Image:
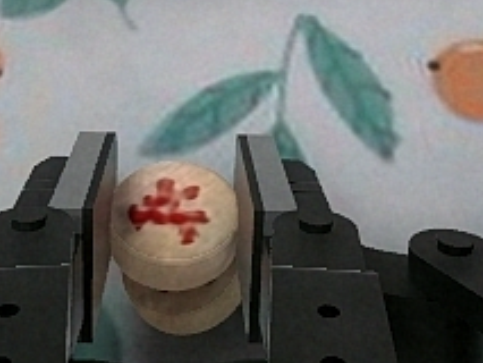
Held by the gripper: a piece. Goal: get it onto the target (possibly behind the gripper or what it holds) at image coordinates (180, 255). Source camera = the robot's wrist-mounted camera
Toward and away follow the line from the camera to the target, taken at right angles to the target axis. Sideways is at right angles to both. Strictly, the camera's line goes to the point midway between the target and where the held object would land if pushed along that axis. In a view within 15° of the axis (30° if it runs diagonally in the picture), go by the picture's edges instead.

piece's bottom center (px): (174,239)
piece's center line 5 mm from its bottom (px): (174,222)
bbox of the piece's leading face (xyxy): [108, 191, 238, 294]
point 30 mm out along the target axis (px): (138,167)
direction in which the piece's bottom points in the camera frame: [-0.06, 0.81, 0.58]
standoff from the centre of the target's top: 6.2 mm
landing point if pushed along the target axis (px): (181,256)

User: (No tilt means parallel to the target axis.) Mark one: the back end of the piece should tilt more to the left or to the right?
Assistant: left

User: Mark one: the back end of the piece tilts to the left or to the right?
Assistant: right
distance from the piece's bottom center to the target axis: 0.4 mm
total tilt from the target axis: 17°
